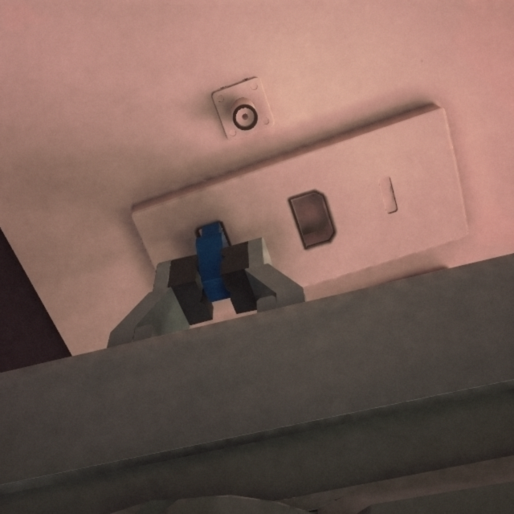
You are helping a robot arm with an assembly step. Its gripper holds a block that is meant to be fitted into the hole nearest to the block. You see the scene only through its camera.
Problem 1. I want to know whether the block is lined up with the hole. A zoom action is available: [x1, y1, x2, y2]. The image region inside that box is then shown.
[140, 150, 290, 300]
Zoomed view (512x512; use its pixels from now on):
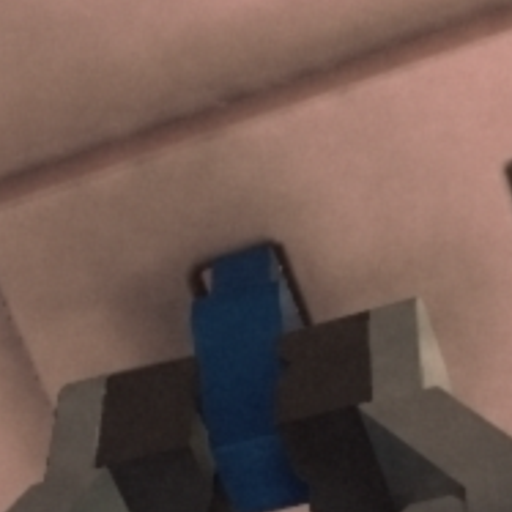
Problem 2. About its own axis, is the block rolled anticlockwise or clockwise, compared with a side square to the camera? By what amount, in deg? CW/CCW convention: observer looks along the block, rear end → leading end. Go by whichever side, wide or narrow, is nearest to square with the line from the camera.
anticlockwise, 20°
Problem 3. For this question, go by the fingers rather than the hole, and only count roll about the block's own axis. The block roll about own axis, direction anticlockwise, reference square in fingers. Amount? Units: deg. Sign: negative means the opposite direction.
1
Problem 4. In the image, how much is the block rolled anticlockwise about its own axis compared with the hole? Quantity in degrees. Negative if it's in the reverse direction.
-1
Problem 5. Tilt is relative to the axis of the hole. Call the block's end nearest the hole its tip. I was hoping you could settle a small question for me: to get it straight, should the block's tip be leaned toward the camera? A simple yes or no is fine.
No
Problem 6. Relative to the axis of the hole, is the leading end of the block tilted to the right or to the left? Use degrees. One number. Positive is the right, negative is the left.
0
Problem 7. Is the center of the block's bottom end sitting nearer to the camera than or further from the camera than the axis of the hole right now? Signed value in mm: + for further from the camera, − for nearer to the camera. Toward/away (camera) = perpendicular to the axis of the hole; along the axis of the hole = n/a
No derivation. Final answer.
-4
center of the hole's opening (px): (268, 341)
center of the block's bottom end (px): (269, 316)
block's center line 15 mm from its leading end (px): (267, 404)
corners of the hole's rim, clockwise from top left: (198, 273), (273, 248), (335, 407), (263, 431)
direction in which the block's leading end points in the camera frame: [-0.04, -0.61, 0.79]
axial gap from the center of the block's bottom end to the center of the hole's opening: 3 mm
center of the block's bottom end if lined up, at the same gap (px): (268, 351)
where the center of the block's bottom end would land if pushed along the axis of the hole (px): (269, 307)
